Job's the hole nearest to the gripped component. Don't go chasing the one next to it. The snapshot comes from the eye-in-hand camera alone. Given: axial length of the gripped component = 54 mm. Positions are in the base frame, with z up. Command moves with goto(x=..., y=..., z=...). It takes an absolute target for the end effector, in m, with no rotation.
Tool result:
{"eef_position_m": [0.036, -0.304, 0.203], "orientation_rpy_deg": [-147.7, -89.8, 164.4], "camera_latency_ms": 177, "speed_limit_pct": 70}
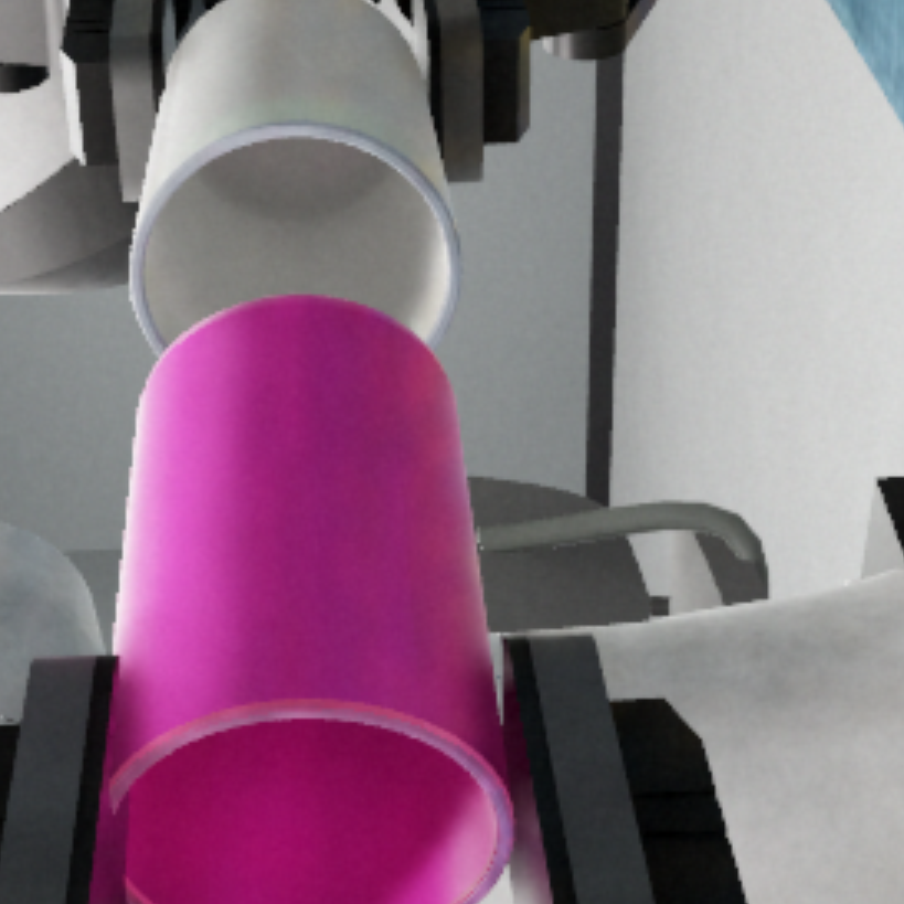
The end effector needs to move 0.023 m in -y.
goto(x=0.036, y=-0.327, z=0.203)
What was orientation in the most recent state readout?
[-147.7, -89.8, 164.4]
